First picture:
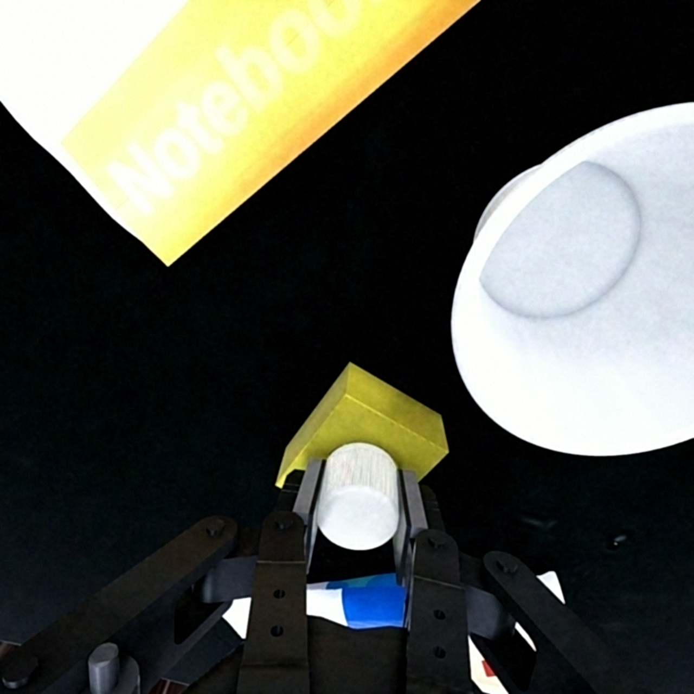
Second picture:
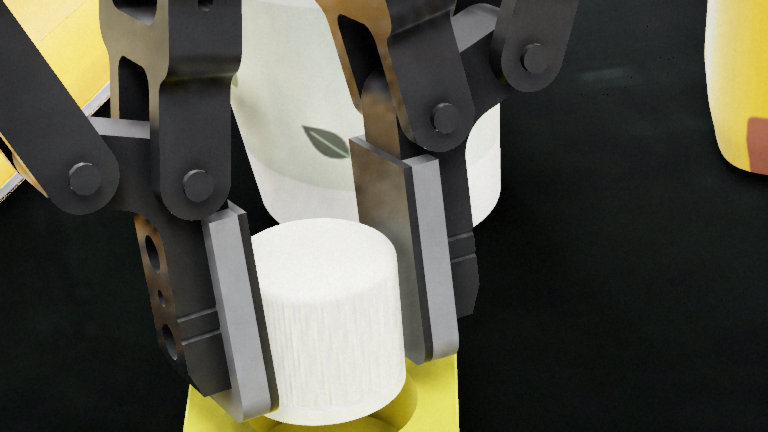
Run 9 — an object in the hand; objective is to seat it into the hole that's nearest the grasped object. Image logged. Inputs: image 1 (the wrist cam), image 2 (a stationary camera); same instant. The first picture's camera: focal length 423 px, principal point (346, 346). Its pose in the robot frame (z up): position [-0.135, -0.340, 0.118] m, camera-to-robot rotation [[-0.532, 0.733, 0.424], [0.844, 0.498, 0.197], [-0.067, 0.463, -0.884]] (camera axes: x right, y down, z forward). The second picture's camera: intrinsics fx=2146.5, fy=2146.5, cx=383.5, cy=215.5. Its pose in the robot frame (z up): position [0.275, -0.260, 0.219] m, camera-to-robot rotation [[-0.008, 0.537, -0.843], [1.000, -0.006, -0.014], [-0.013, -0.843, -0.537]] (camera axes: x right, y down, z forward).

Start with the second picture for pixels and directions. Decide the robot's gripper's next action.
Tilt the object's back end 3° right and 5° towards the camera, pivoting on its leading end. Move the object 1.0 mm right and 1.8 mm towards the camera. Then push it straight in.
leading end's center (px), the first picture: (360, 473)
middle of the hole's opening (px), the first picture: (360, 472)
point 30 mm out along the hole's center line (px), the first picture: (357, 535)
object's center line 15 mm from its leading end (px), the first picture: (358, 499)
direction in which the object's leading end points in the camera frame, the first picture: [0.07, -0.37, 0.92]
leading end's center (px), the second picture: (323, 380)
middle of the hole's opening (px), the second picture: (329, 397)
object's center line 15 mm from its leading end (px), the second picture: (316, 307)
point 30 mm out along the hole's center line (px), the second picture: (325, 255)
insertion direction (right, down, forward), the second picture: [0.01, 0.84, 0.54]
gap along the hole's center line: 2.5 mm
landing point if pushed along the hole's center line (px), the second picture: (324, 391)
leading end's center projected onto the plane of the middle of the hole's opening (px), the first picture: (360, 468)
